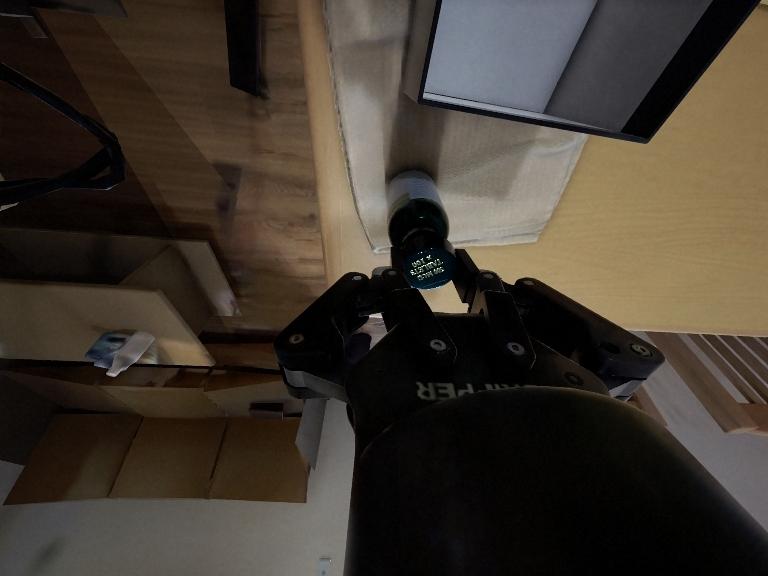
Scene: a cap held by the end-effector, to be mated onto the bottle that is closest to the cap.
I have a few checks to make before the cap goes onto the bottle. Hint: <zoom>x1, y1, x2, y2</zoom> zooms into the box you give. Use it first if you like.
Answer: <zoom>370, 190, 470, 290</zoom>
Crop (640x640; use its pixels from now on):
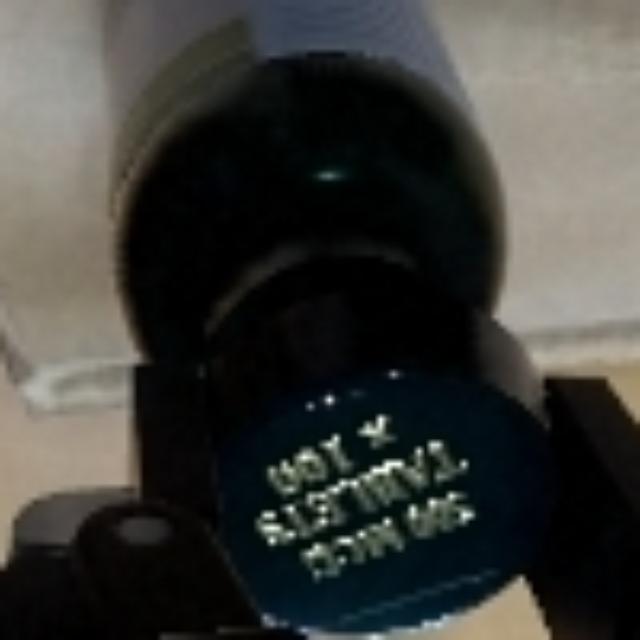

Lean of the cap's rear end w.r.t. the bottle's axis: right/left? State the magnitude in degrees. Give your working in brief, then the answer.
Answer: Leading end at (361, 432)
10 mm back along its center line: (369, 494)
If it were straight, that would be at (374, 487)
The difference has a component of 5.7 px left
At about 9.54 px/mm, that's 5.7 / 9.54 = 0.6 mm
Its rear end leans asin(0.6 / 10) = 3° that way, so its leading end points right
Answer: 3 degrees left

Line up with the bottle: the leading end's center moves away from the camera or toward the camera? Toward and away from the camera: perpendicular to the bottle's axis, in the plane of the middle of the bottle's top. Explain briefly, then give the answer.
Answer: Leading end at (361, 432), bottle at (334, 376)
Gap along the axis ≈ 7.2 mm
Pushed straight on, it lands at (352, 396)
Its miss has a component of 24.3 px away from the camera
Scale that way ≈ 7.21 px/mm
Offset = 24.3 / 7.21 = 3.4 mm
Answer: Toward

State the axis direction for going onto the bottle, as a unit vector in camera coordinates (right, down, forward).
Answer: [-0.01, -0.68, 0.73]

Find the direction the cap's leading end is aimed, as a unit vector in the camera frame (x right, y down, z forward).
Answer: [0.03, -0.75, 0.66]

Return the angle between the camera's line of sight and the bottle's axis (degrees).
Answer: 34

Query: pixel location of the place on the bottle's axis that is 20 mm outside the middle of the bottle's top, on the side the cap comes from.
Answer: (358, 482)
